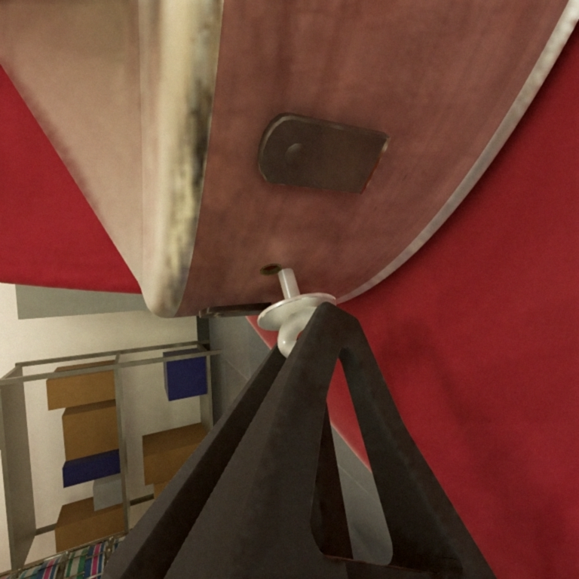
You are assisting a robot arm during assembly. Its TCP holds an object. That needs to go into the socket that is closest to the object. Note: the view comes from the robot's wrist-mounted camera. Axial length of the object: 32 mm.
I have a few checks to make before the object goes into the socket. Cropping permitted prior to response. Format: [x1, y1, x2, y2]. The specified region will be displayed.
[230, 240, 350, 360]
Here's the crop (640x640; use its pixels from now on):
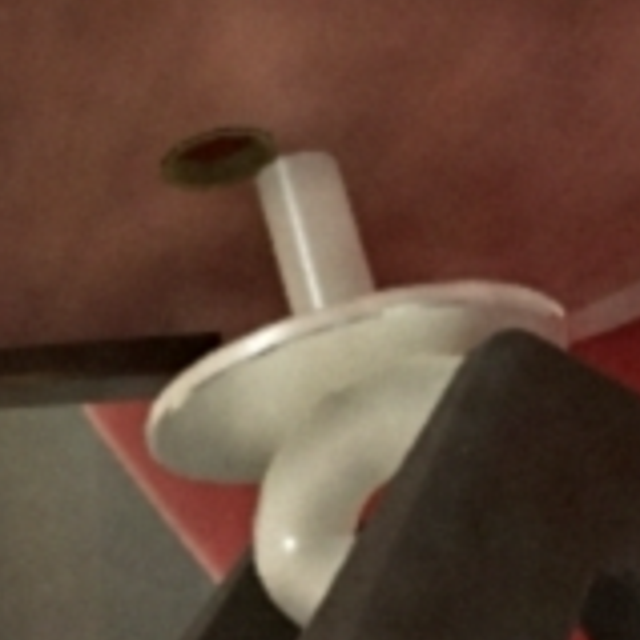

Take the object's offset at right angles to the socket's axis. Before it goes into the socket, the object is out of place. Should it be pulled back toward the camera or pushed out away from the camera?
Pulled back

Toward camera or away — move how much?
1.5 mm toward the camera.

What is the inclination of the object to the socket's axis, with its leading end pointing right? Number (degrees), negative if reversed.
-0.5

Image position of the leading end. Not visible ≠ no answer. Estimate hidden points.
[296, 173]

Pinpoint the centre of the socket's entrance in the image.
[220, 162]

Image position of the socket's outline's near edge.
[213, 141]

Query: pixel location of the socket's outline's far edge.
[226, 183]

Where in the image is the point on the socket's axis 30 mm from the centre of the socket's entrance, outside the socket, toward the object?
[334, 598]

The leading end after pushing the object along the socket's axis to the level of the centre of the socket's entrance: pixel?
[291, 154]

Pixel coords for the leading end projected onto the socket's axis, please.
[225, 182]
